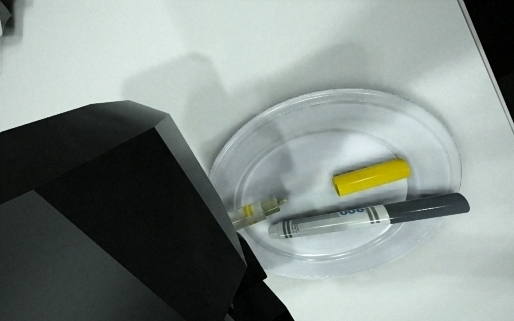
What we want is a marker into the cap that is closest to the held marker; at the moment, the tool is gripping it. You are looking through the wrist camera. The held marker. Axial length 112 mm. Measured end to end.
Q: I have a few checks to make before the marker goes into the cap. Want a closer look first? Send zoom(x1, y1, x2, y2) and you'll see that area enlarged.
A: zoom(210, 130, 370, 290)
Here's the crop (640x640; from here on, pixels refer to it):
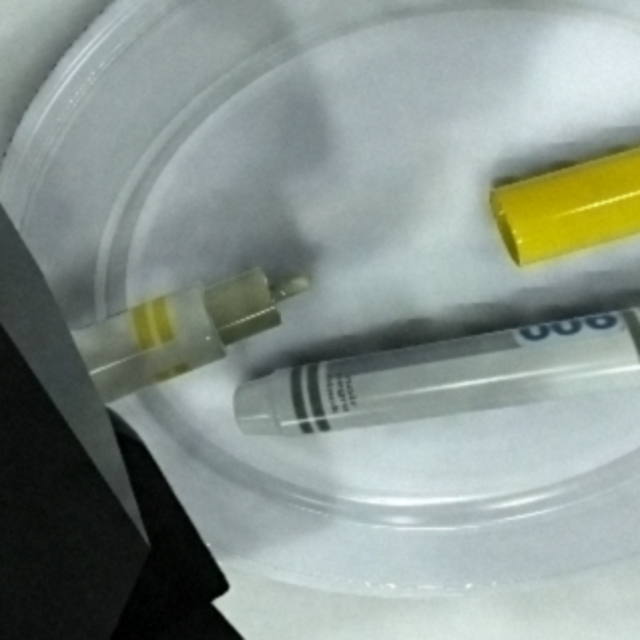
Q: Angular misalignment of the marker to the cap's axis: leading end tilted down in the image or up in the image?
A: Up
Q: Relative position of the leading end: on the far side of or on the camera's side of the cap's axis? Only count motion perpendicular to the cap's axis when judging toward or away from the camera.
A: Camera's side
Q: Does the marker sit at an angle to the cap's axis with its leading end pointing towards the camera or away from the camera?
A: Away
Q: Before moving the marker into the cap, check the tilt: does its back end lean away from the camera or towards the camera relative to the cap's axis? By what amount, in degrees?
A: Towards, 7°
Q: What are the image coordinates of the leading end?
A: [311, 279]
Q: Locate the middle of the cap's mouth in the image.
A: [504, 228]
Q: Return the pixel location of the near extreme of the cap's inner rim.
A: [510, 226]
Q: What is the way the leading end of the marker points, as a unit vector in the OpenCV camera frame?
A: [0.92, -0.38, -0.05]
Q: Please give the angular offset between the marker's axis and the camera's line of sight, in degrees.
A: 89°
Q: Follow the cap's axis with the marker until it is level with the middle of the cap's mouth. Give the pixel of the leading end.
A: [509, 222]
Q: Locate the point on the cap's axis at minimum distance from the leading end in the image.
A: [317, 281]
